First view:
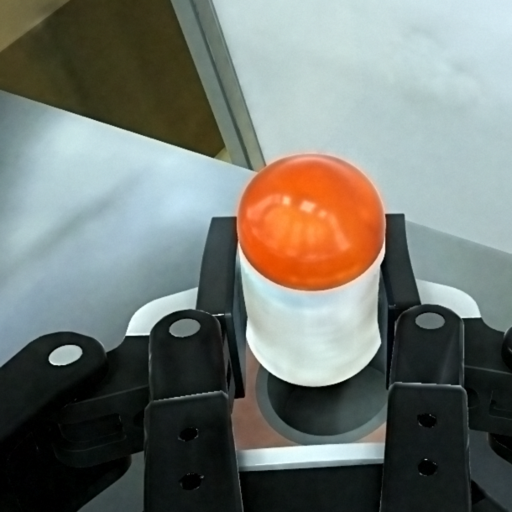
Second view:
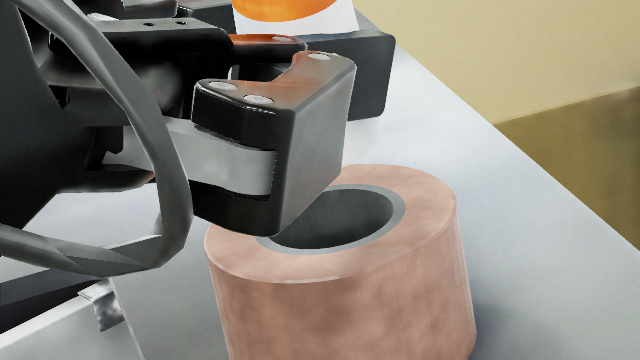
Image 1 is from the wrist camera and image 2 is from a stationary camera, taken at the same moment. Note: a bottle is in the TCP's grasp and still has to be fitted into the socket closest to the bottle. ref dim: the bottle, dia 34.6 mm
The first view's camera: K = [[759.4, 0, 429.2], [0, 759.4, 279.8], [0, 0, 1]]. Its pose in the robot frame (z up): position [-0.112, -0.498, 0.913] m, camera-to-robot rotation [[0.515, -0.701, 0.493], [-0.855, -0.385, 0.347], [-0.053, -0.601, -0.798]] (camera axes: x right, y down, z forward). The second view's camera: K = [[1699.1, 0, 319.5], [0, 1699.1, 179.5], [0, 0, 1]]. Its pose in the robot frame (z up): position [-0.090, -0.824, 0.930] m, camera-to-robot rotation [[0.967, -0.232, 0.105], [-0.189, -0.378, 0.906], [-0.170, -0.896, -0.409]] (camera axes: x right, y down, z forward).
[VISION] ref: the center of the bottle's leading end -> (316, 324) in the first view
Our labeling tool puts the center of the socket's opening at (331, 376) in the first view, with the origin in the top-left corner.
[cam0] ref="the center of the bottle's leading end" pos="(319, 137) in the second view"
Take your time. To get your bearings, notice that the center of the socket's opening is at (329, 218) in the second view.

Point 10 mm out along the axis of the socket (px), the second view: (322, 185)
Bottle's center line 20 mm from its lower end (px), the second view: (306, 75)
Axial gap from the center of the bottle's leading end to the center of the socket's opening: 2.3 cm
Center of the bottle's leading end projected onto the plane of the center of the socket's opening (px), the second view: (333, 215)
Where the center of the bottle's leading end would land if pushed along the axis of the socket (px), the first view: (330, 370)

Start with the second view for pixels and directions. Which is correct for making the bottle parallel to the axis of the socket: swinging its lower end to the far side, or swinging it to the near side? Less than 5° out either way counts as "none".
Near side

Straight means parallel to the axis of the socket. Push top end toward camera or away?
away

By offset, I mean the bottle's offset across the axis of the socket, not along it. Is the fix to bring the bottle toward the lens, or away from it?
Toward the lens, 1 mm.

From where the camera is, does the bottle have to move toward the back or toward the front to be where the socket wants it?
front
